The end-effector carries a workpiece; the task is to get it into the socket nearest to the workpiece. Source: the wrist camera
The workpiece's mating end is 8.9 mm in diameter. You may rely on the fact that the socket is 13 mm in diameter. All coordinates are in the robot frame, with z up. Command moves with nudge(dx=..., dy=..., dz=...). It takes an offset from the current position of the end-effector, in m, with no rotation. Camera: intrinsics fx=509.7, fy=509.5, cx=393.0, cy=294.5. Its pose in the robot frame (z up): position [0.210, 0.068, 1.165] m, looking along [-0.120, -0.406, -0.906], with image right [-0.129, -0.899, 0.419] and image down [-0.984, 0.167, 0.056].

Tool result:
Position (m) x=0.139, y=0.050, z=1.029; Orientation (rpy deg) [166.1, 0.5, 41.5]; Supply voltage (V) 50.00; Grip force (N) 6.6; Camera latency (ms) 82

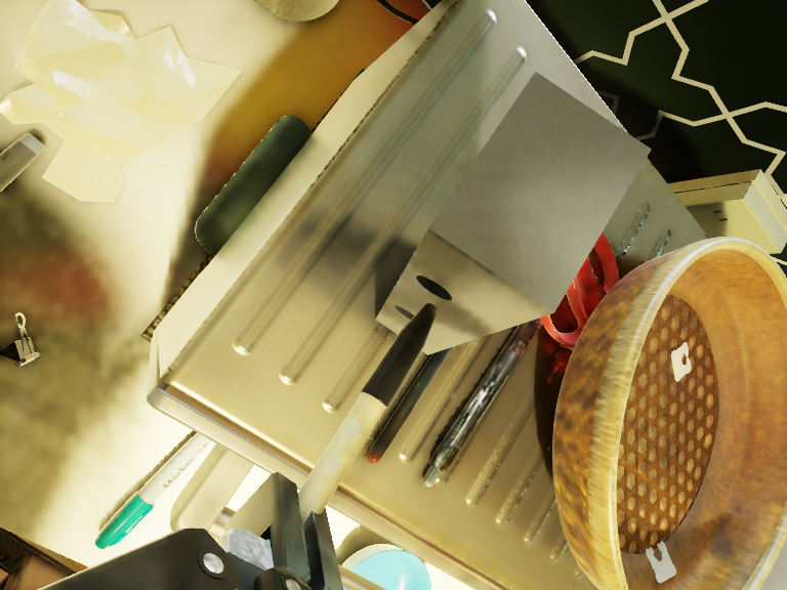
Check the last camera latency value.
82 ms
